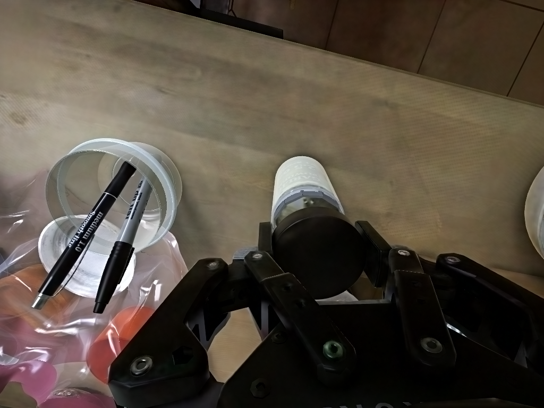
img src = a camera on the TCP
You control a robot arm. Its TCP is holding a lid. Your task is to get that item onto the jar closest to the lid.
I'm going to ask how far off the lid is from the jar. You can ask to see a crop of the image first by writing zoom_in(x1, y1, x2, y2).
zoom_in(240, 160, 400, 320)
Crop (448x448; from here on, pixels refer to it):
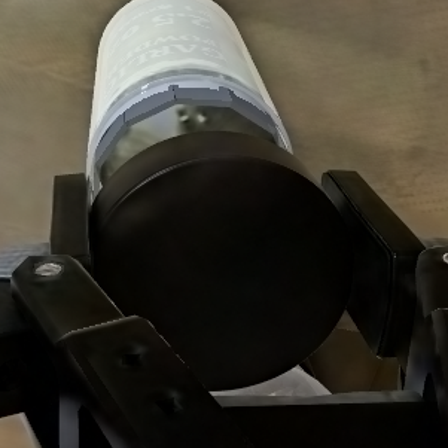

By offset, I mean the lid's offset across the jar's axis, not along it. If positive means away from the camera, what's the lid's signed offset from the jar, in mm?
+4.3 mm

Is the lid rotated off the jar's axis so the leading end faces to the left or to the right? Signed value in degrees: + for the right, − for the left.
-3.9

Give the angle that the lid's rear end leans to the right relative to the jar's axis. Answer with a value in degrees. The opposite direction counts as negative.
3.9
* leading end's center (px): (208, 247)
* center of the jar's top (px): (194, 195)
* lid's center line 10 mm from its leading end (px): (218, 272)
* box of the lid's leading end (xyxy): [81, 130, 334, 352]
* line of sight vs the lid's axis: 30.7°
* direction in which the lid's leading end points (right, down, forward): [-0.04, -0.34, 0.94]
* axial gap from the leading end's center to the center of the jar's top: 15.6 mm
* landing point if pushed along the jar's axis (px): (200, 212)
